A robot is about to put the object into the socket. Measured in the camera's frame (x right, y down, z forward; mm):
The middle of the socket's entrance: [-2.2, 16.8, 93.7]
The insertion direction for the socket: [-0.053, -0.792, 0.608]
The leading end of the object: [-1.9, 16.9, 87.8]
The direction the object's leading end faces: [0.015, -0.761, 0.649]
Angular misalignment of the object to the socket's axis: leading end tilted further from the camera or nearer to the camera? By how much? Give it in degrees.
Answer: 3° further

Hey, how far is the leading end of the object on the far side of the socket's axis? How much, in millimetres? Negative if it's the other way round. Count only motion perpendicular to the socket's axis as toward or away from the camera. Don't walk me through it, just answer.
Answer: -4.6

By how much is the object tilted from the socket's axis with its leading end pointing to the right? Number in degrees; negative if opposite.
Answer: 4
